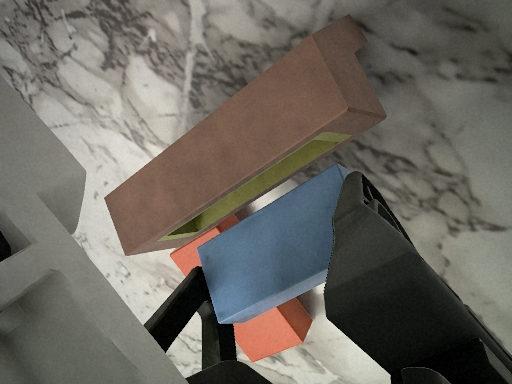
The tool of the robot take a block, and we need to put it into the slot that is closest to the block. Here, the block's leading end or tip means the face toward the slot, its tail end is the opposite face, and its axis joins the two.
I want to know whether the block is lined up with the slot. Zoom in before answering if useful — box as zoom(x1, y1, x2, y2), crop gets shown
zoom(70, 70, 370, 370)
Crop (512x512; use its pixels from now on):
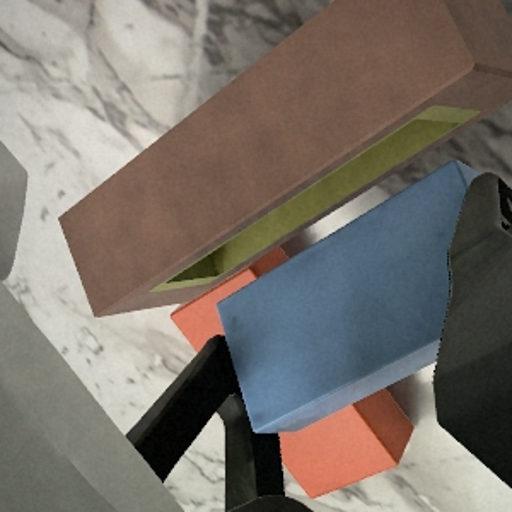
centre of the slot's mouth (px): (303, 207)
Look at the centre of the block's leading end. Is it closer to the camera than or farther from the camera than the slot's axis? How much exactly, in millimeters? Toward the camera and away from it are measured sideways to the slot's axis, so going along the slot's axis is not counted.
21 mm farther
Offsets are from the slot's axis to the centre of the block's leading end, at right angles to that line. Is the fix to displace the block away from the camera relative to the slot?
No
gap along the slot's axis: 5 mm
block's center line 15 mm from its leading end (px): (370, 308)
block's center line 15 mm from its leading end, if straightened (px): (376, 309)
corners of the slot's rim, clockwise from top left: (164, 283), (416, 118), (460, 123), (218, 275)
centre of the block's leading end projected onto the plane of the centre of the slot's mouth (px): (336, 221)
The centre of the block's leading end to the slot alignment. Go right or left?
left
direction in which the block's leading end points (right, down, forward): [-0.31, -0.86, 0.41]
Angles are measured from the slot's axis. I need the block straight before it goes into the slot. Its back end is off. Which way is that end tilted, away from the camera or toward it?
Toward the camera.
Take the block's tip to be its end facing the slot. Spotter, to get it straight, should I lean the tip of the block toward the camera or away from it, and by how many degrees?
Toward the camera, 11°
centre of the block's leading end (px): (345, 241)
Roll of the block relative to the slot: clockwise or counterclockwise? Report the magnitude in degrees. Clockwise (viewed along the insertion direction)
6° clockwise
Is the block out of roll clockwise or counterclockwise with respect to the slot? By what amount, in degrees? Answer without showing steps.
6° clockwise
